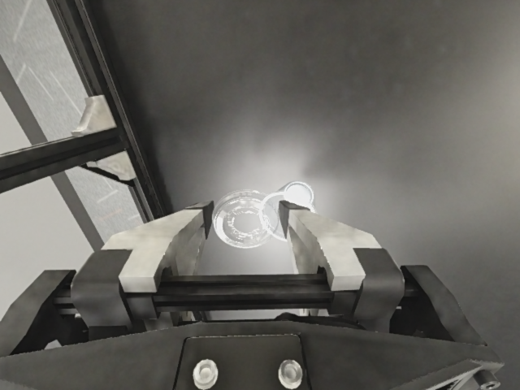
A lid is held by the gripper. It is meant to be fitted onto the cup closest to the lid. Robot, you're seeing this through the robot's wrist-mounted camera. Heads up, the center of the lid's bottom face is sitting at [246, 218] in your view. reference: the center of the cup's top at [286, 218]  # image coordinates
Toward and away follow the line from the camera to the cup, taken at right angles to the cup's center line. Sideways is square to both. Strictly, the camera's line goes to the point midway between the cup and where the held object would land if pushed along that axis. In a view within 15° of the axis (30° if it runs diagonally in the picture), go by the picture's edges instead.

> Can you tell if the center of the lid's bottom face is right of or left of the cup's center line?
left
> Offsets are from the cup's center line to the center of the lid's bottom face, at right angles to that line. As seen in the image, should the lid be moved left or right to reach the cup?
Right
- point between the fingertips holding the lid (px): [246, 203]
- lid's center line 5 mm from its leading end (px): [246, 223]
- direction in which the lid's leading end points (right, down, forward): [-0.05, -0.53, 0.85]
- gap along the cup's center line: 11.9 mm
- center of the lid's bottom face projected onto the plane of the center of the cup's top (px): [253, 209]
